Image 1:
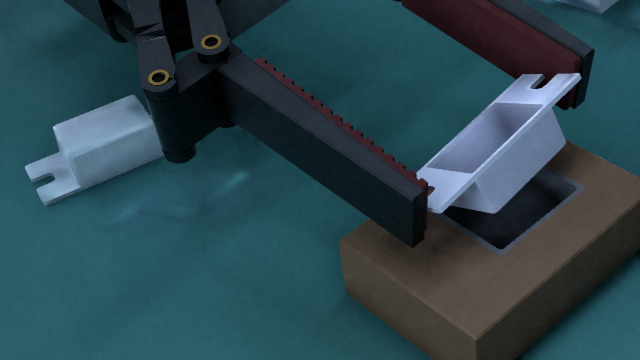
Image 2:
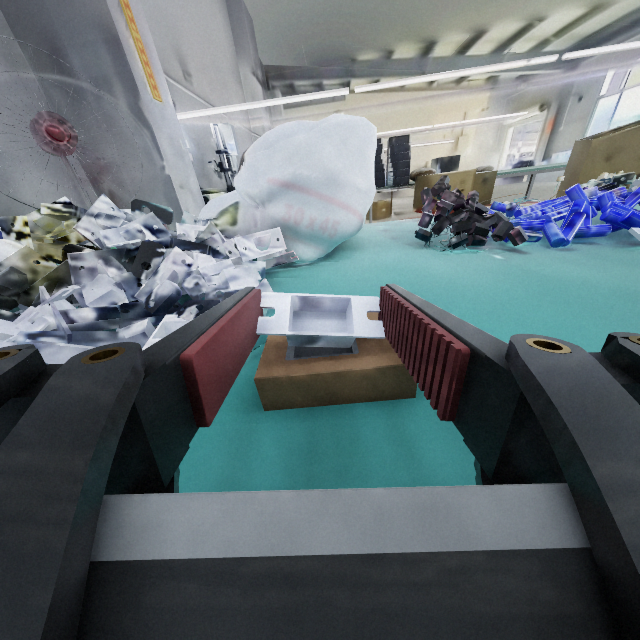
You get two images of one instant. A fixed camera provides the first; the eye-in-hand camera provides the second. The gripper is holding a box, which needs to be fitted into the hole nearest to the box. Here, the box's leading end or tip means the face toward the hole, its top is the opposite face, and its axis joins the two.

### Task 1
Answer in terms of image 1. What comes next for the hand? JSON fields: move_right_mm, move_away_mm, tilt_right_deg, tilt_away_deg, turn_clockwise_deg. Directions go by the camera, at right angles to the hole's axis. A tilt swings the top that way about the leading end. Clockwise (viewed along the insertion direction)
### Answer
{"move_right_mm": 0.5, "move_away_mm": -0.4, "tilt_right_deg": 27, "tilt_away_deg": -11, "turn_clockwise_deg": -1}
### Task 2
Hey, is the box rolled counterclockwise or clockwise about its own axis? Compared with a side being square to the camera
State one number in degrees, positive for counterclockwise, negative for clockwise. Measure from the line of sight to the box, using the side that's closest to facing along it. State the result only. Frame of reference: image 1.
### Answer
31
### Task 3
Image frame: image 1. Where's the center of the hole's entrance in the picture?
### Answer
(507, 198)
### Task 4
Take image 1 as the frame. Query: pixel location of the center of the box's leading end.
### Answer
(506, 175)
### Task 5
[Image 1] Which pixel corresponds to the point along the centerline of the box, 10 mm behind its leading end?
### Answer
(491, 148)
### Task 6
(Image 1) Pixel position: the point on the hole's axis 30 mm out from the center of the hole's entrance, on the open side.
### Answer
(509, 120)
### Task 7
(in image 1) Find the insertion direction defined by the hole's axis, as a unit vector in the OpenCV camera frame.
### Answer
[0.11, 0.74, 0.66]
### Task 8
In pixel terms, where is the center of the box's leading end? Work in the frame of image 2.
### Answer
(319, 328)
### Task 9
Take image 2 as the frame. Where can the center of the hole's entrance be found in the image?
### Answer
(321, 341)
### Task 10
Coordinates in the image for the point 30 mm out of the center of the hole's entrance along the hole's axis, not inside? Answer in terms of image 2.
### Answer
(315, 293)
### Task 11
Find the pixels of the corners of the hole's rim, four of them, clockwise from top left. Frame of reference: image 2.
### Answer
(293, 332), (349, 326), (355, 352), (288, 358)
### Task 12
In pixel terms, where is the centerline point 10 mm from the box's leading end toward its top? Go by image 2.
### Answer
(320, 318)
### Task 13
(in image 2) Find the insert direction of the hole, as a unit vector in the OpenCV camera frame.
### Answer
[0.11, 0.86, 0.49]
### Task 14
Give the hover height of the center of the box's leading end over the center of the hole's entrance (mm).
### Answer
9 mm
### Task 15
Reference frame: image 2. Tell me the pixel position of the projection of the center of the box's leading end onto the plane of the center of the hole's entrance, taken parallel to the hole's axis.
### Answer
(321, 342)
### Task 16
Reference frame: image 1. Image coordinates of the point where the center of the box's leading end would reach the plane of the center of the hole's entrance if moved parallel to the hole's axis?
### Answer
(506, 197)
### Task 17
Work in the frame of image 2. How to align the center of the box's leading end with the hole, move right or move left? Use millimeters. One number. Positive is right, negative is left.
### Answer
0
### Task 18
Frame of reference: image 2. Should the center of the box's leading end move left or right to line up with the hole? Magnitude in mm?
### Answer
0 mm
